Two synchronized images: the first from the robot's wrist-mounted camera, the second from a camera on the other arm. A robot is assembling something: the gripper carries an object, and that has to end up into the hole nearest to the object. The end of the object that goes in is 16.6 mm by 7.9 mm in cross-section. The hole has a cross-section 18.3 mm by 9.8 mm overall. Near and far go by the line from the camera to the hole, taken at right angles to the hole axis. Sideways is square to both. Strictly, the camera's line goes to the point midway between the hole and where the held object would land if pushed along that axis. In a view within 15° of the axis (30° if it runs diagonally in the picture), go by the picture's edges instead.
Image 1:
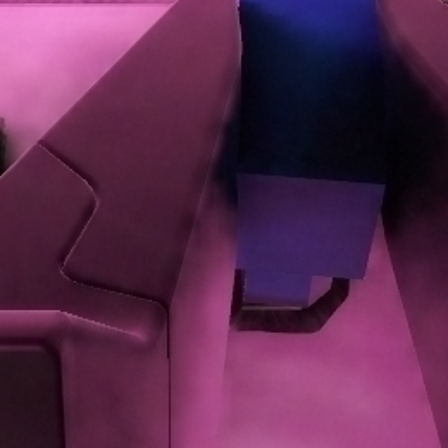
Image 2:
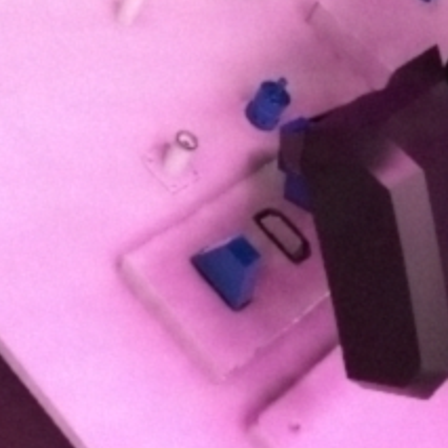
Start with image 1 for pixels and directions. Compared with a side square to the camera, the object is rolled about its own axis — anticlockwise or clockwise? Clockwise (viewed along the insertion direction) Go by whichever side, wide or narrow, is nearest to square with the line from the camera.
anticlockwise
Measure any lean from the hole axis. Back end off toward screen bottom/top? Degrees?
Toward screen top, 27.0°
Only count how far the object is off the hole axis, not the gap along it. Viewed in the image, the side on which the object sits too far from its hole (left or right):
Left
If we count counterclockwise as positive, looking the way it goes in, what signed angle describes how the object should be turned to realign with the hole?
5.4°
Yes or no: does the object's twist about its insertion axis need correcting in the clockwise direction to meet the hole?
No
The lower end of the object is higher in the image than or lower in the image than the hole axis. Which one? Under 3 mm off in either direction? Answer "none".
none
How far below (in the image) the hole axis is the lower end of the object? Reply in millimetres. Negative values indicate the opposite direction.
+0.4
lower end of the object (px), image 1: (290, 223)
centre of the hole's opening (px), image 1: (284, 223)
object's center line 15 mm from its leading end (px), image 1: (299, 139)
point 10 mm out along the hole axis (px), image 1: (291, 221)
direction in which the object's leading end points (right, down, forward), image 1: [0.01, 0.67, 0.74]
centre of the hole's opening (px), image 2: (284, 234)
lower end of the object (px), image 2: (308, 204)
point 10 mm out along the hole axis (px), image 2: (297, 217)
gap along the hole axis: 18.7 mm
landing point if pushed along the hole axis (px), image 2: (284, 236)
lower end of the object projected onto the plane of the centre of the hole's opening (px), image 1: (277, 226)
